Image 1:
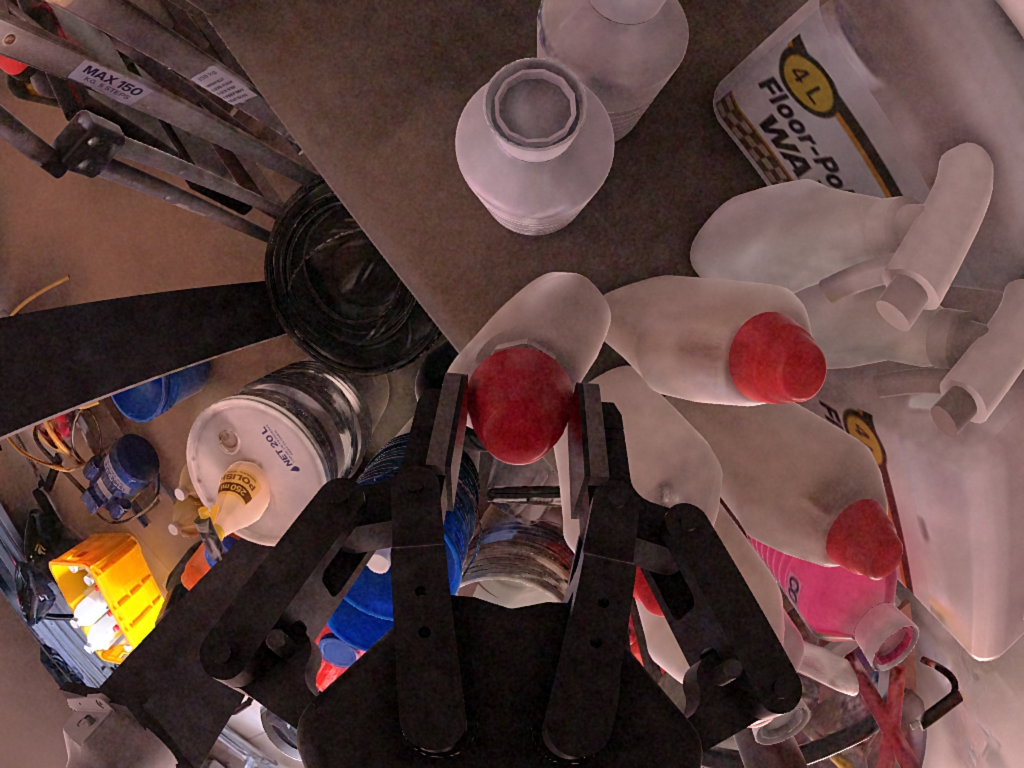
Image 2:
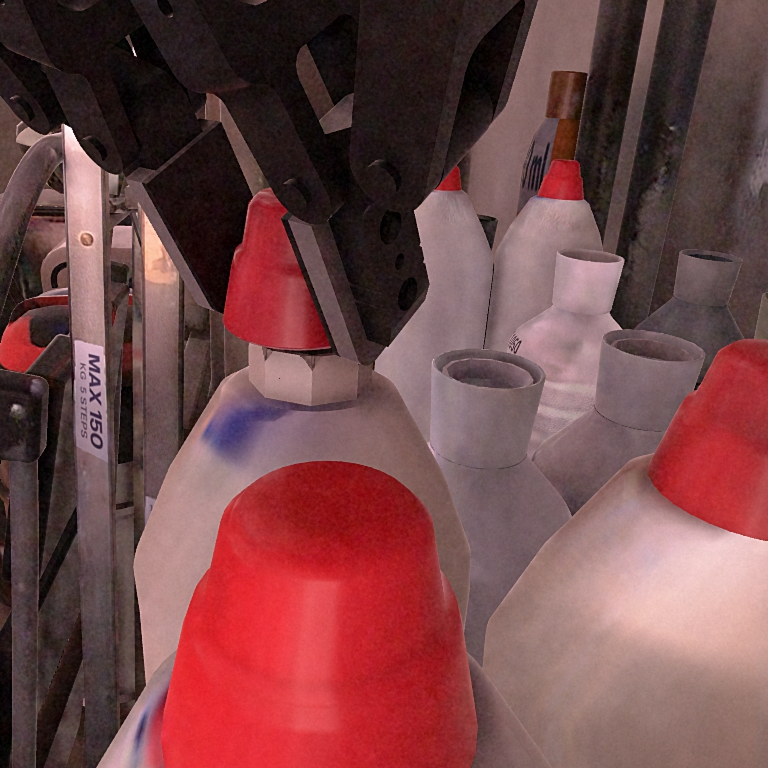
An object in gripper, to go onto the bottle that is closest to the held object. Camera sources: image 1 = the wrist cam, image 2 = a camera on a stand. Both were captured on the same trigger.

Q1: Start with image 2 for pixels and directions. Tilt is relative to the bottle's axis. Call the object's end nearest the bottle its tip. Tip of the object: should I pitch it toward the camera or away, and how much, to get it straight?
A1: Toward, 4°

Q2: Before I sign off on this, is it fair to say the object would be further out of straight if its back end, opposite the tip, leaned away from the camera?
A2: No

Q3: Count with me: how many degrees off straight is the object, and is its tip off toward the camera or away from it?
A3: 4 degrees, away from the camera.

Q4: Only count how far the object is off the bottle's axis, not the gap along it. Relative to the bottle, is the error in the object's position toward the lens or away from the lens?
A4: Toward the lens

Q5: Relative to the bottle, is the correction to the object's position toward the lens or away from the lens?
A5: Away from the lens

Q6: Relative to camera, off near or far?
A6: Near

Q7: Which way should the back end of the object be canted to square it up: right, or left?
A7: It should be canted right.

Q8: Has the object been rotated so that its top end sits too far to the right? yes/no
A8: no

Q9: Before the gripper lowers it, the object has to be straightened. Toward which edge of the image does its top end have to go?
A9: Right

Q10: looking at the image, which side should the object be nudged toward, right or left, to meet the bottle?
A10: right

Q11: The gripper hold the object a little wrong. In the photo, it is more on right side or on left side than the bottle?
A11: Left side

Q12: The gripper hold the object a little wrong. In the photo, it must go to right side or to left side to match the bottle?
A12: Right side
